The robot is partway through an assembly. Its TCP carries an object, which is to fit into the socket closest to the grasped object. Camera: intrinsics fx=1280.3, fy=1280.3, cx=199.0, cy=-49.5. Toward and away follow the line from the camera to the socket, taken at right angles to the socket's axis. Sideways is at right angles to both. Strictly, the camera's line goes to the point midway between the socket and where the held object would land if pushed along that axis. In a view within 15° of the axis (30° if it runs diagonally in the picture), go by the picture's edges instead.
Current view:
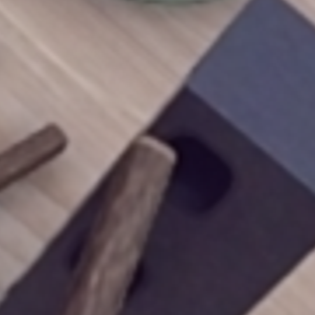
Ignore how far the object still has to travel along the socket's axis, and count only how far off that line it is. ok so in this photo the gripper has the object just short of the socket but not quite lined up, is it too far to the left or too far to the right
too far to the left

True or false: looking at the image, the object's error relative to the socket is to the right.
False

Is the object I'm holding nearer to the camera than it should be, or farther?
It's nearer than it should be.

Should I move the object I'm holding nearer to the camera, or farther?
I should move it farther.

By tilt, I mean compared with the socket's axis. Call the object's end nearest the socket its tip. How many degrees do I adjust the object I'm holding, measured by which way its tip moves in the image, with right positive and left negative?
11°

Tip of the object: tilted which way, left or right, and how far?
11° to the left

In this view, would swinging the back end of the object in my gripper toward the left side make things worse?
No

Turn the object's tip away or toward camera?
away

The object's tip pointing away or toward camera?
toward
